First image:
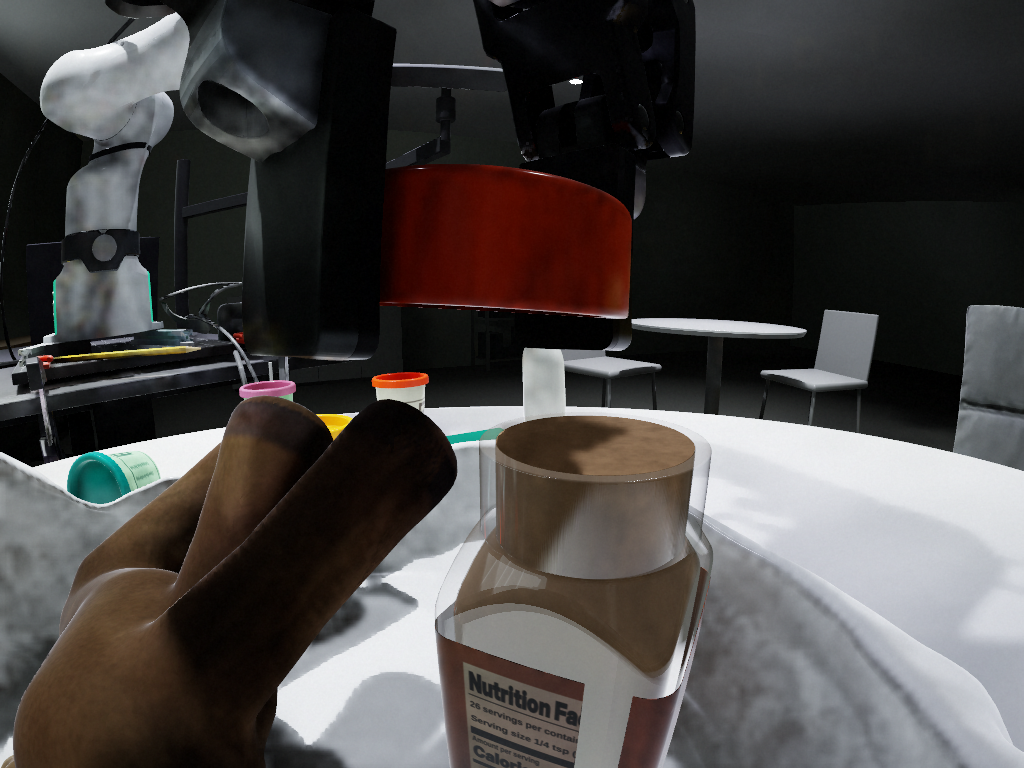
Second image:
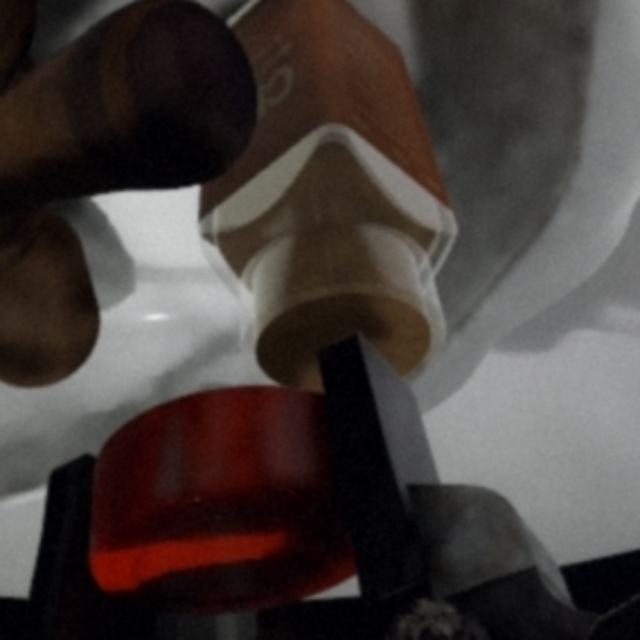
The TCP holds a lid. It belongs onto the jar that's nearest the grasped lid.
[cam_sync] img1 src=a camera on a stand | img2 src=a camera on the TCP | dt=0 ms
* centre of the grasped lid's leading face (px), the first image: [473, 308]
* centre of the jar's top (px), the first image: [595, 438]
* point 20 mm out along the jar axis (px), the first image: [599, 314]
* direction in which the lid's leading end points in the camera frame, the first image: [-0.06, 0.99, 0.13]
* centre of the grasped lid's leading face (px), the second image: [235, 462]
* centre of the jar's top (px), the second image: [343, 349]
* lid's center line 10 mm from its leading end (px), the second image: [240, 525]
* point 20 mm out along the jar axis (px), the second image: [356, 453]
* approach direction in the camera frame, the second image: [-0.04, -0.69, 0.73]
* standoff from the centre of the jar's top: 21 mm
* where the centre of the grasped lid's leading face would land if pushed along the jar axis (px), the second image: [236, 351]
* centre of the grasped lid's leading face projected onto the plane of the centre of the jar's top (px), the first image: [475, 449]
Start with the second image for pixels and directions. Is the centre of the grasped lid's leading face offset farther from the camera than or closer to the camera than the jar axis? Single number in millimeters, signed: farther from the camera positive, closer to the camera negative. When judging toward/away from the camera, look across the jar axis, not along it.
-2
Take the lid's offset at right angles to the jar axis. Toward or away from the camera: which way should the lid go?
Away from the camera
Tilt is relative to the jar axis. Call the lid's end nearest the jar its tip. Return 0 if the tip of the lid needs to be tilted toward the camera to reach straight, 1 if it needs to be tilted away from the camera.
0
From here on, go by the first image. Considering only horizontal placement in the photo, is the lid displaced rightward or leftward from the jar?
It's displaced leftward.
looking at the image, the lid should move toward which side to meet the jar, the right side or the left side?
the right side
